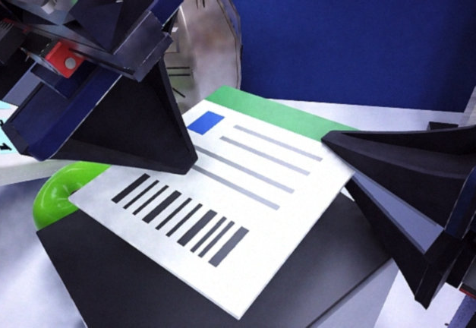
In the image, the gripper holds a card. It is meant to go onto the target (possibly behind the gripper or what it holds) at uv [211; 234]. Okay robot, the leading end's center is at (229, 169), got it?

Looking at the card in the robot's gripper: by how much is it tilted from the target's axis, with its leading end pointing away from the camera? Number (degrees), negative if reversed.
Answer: -1
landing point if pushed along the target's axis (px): (230, 221)
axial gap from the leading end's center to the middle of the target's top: 37.7 mm
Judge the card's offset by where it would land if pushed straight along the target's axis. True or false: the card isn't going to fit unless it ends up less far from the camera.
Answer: True
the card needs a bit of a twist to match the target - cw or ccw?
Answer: cw
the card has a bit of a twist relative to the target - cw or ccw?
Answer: ccw
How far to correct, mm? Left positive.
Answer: 10.4 mm
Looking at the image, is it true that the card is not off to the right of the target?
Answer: No
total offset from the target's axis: 13.6 mm
